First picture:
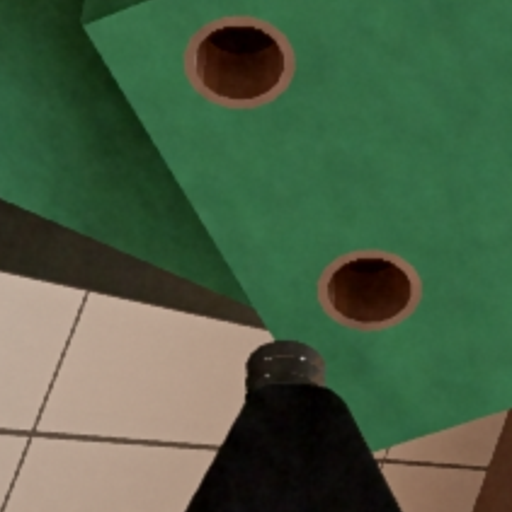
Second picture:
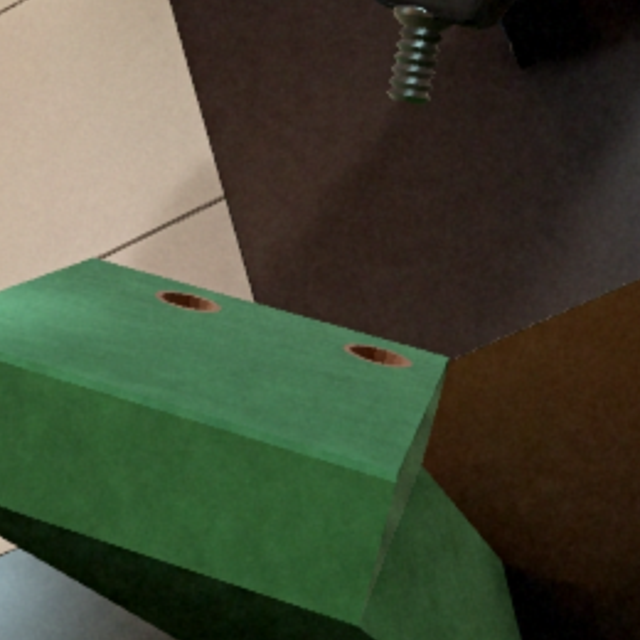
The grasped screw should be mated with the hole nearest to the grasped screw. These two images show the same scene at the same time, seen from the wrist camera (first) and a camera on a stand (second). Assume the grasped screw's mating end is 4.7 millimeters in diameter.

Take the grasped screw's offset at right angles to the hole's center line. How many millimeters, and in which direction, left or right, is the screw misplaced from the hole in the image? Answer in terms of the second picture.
3.7 mm, left
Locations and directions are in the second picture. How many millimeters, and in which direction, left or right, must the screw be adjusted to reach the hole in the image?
3.7 mm, right
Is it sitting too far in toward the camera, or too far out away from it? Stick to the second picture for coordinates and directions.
Too far in toward the camera
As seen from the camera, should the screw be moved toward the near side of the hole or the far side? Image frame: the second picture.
far
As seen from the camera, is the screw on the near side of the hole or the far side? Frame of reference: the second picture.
near
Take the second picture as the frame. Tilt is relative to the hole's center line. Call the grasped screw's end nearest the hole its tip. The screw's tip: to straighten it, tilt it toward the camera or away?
Away, by 1.9°.
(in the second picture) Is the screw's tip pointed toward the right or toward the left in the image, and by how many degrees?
Toward the right, 2.9°
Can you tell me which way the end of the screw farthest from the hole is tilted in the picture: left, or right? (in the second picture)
Left
